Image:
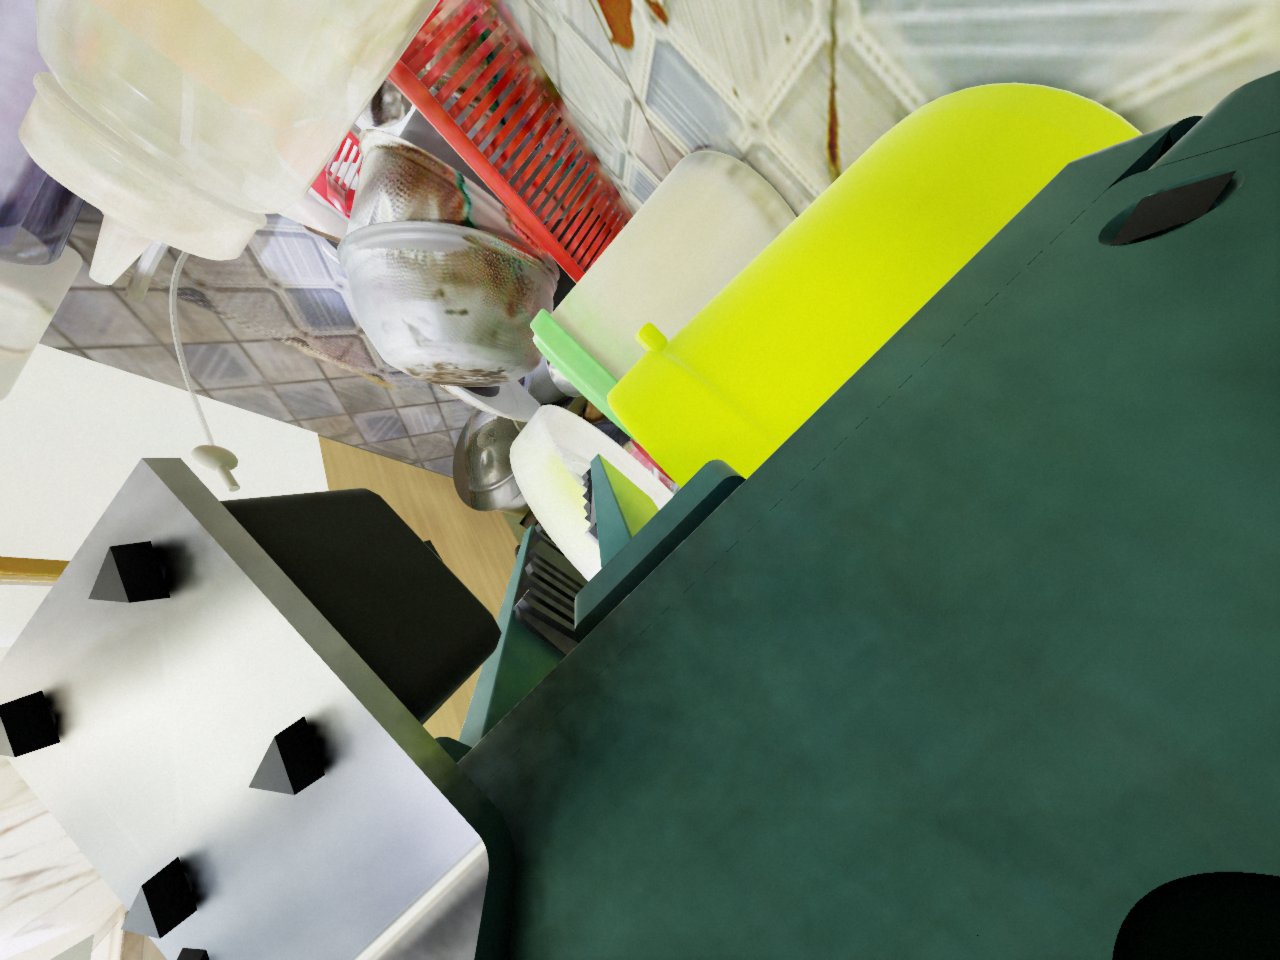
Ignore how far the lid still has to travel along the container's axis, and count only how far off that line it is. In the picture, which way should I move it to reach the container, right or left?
right

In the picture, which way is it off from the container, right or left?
left
